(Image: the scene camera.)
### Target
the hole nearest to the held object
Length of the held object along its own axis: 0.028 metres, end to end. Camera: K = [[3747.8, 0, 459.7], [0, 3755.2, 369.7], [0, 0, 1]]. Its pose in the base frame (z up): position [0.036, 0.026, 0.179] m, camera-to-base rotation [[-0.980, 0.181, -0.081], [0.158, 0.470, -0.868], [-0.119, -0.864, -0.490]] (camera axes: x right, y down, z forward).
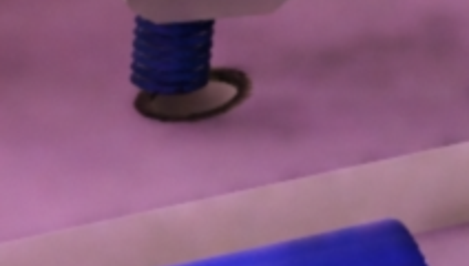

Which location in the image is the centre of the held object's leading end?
(169, 80)
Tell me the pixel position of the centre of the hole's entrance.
(193, 94)
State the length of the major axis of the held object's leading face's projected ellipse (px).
80 px
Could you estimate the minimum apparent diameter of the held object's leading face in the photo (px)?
31 px
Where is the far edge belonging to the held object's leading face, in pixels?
(166, 64)
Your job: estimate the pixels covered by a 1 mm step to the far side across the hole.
4.0
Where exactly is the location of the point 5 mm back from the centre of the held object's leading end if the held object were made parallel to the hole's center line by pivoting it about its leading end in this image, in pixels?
(161, 36)
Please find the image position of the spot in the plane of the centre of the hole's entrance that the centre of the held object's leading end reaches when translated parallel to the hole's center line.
(174, 112)
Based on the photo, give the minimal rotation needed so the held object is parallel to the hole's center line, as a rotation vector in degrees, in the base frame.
[0, 14, 0]
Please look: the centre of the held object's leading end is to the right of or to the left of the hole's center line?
left
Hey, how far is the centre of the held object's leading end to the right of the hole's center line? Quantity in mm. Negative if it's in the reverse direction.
-2.2
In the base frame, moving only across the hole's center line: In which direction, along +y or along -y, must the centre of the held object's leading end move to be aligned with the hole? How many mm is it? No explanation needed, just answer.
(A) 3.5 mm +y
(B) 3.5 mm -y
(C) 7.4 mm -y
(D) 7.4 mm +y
B
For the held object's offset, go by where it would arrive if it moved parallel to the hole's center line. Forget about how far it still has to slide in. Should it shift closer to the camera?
No
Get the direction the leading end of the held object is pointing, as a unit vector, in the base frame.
[0.23, 0.01, -0.97]
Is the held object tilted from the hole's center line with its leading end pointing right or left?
left
